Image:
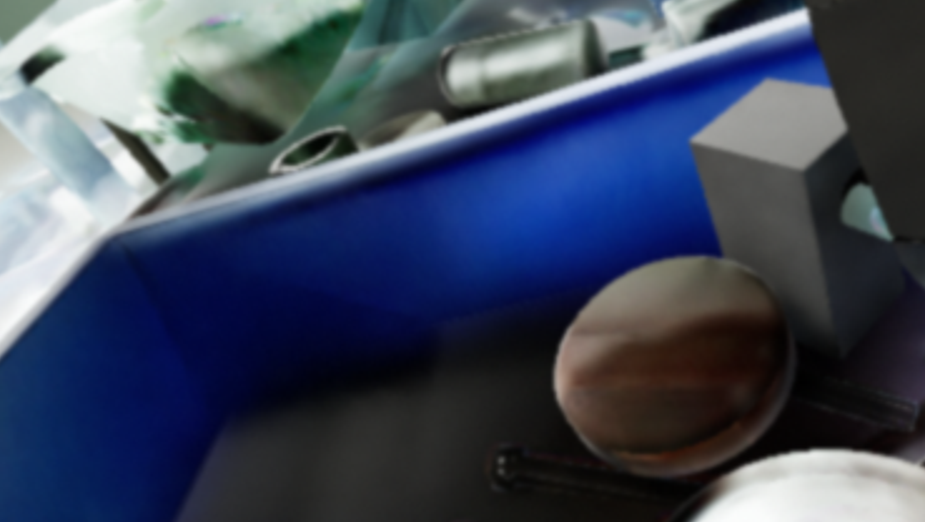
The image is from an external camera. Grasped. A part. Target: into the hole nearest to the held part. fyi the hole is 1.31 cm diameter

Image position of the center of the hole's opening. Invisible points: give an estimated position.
[859, 194]
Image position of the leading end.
[853, 204]
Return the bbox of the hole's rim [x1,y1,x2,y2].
[841, 165, 877, 223]
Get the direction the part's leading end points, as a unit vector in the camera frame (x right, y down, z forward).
[-0.63, -0.33, 0.70]
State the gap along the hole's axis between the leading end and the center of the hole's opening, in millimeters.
2.7 mm
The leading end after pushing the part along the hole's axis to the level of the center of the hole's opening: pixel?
[842, 201]
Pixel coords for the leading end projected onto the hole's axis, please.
[870, 197]
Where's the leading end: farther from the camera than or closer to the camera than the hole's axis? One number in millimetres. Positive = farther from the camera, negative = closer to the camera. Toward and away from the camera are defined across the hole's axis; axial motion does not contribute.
-5.8
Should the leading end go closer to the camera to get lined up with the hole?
no
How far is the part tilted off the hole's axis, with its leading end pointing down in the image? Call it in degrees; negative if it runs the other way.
-3
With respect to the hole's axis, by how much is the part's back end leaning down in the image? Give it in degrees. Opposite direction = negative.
3
